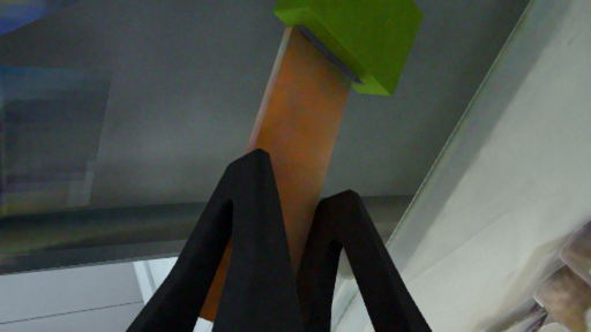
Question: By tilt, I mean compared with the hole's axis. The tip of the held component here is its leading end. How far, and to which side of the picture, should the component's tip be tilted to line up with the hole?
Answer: 5.2° to the right
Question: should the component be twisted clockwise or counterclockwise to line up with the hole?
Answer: clockwise
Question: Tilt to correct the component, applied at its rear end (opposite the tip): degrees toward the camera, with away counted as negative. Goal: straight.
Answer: -5.6°
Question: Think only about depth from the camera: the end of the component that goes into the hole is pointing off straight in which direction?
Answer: Away from the camera
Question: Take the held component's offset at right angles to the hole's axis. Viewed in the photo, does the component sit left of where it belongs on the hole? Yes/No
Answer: Yes
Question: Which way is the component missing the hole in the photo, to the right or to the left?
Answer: It's missing it to the left.
